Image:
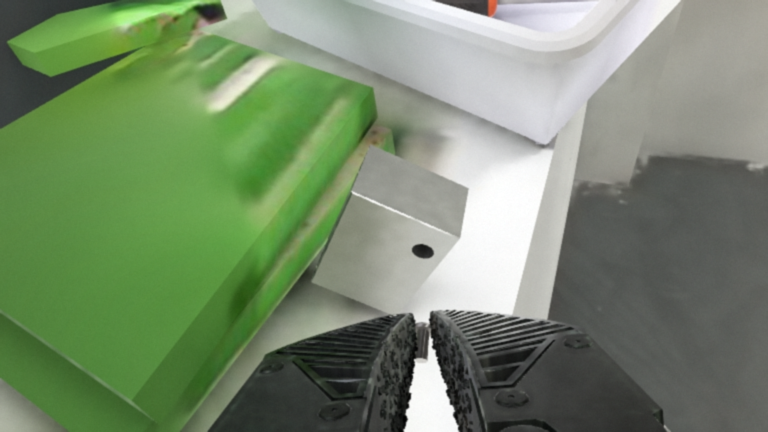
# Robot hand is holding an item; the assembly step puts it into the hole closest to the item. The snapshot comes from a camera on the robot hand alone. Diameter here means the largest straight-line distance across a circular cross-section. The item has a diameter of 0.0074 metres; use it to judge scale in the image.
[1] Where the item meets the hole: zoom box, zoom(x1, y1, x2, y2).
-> zoom(330, 150, 570, 390)
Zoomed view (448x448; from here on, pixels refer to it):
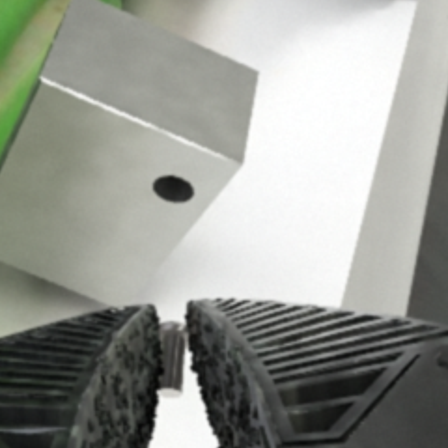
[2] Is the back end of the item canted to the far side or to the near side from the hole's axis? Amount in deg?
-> far side, 4°
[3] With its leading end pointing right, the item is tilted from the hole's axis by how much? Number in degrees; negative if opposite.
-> -7
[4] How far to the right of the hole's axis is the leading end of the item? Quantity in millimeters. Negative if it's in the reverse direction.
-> 5.5
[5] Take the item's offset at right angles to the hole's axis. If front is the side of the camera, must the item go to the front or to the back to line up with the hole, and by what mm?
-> To the back, 8.8 mm.
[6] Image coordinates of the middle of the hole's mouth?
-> [173, 189]
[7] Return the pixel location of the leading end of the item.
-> [174, 328]
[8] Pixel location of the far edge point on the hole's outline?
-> [170, 202]
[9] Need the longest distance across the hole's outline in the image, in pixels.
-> 42 px
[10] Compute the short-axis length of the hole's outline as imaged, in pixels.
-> 26 px
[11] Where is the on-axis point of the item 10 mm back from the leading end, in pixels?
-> [170, 387]
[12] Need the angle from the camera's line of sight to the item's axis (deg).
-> 64°
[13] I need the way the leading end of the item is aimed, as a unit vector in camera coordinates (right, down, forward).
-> [0.11, -0.78, 0.62]
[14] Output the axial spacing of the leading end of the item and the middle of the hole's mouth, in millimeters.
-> 35.1 mm
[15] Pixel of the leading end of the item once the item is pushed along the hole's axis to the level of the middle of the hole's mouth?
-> [207, 167]
